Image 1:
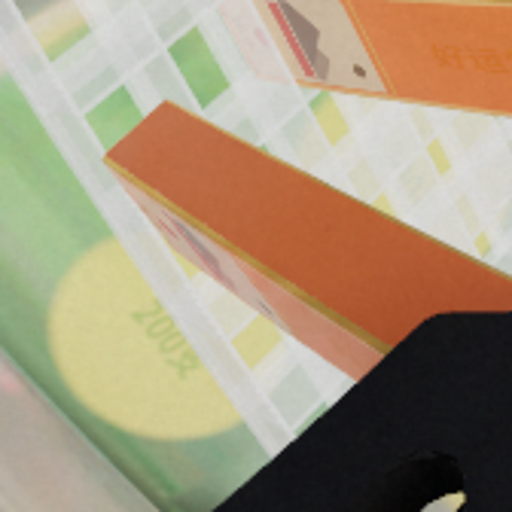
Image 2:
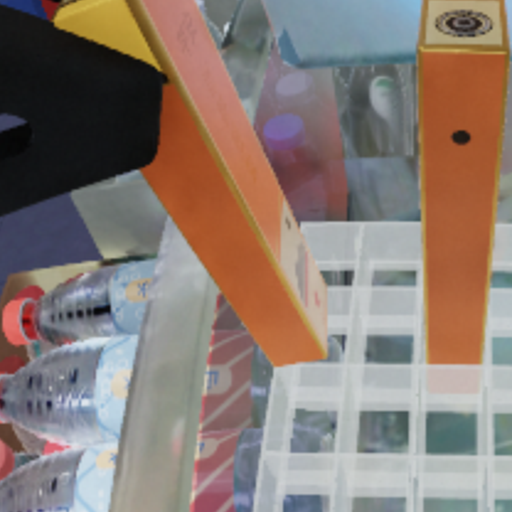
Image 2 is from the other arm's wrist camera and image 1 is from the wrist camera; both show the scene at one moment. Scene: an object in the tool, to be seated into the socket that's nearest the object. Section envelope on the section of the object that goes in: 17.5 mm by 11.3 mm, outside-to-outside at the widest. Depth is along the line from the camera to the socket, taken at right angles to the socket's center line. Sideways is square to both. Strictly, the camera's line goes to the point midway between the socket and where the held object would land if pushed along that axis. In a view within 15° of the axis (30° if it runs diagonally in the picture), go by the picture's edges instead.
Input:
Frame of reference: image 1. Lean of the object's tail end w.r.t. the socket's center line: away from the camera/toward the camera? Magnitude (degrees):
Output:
1 deg toward

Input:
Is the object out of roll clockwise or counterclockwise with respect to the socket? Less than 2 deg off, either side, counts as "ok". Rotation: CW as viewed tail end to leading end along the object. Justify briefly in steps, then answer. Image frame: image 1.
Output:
Across its leading end, its midline runs from [136, 205] to [202, 144]
Matched to the socket, that would run from [133, 202] to [205, 148]
So it's rolled about 7° counterclockwise
=> counterclockwise

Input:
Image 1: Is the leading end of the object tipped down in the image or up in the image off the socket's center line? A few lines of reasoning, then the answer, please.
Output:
Leading end at [169, 175]
30 mm back along its center line: [307, 262]
If it were straight, that would be at [324, 223]
The difference has a component of 42.7 px down in the image
At about 9.7 px/mm, that's 42.7 / 9.7 = 4.4 mm
Its tail end leans asin(4.4 / 30) = 8° that way, so its leading end points up in the image
=> up

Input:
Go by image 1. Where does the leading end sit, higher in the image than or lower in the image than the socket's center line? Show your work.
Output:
Leading end at [169, 175], socket at [159, 143]
Gap along the axis ≈ 3.0 mm
Pushed straight in, it lands at [157, 170]
Its miss has a component of 27.5 px down in the image
Scale that way ≈ 7.97 px/mm
Offset = 27.5 / 7.97 = 3.5 mm
=> lower

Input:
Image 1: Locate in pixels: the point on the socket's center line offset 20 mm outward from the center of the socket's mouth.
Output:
[253, 169]

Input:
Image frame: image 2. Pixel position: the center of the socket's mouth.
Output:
[316, 324]

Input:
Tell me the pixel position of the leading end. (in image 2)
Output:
[301, 326]

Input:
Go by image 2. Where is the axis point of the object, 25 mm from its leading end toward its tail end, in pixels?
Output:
[257, 250]

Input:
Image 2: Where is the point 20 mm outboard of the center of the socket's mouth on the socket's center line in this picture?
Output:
[299, 259]

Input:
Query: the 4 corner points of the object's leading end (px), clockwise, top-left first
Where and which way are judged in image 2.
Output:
[275, 296], [327, 286], [329, 360], [273, 369]

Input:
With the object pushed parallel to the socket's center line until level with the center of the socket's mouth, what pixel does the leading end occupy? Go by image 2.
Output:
[303, 335]

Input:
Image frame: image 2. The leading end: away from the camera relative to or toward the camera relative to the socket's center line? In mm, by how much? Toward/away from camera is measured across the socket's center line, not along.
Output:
1.8 mm toward

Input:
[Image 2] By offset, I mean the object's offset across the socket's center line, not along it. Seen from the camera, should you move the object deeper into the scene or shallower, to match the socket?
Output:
Deeper
